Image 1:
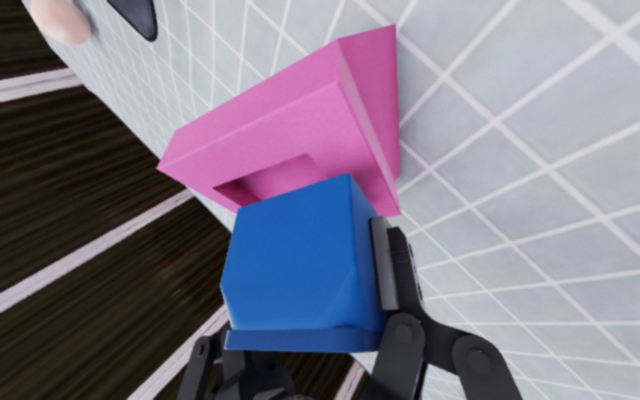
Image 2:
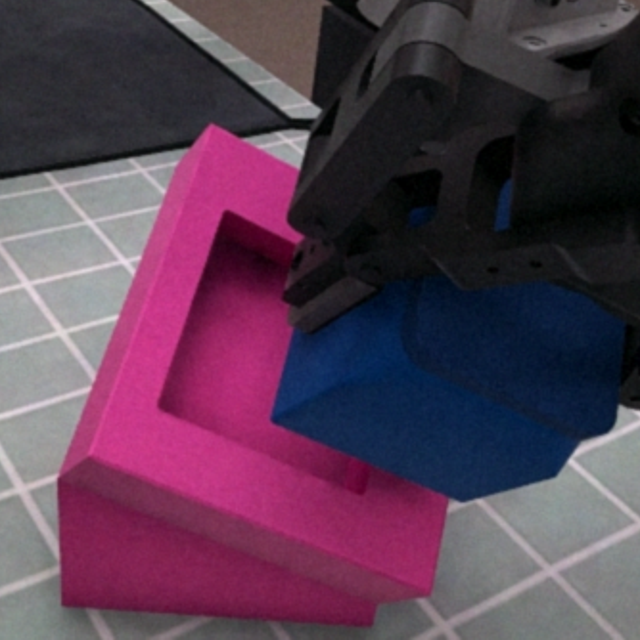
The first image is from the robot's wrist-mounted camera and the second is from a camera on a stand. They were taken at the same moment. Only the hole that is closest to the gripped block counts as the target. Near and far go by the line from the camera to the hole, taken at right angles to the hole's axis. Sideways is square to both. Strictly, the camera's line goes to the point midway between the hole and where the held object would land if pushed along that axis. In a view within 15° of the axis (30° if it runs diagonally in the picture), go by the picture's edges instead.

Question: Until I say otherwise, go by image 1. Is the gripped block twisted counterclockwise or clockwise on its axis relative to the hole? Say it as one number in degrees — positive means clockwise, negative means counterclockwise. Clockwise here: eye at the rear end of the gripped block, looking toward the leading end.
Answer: -1.1
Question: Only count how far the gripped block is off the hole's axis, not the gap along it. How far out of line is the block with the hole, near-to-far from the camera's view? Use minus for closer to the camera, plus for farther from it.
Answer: -12.3 mm
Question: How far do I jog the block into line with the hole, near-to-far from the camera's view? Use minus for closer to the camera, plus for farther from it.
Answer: +12.3 mm
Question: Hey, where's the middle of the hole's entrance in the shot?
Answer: [289, 200]
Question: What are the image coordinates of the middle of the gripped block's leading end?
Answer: [318, 219]
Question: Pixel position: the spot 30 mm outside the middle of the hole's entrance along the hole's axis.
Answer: [284, 245]
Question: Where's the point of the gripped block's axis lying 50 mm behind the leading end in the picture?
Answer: [317, 321]
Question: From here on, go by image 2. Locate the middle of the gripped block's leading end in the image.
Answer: [391, 361]
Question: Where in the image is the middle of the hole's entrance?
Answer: [292, 349]
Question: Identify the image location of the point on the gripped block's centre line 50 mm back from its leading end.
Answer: [504, 303]
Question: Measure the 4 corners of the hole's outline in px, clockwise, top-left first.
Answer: [224, 207], [409, 300], [364, 497], [155, 408]
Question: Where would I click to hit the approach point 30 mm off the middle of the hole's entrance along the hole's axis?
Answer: [344, 317]
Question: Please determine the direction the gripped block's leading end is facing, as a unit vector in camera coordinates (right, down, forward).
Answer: [-0.45, 0.33, 0.83]
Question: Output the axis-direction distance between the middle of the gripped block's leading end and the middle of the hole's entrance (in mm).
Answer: 18.5 mm
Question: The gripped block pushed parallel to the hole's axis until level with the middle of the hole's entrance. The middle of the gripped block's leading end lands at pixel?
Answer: [357, 379]
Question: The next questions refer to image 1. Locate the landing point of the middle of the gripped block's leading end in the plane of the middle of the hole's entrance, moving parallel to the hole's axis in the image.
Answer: [319, 192]
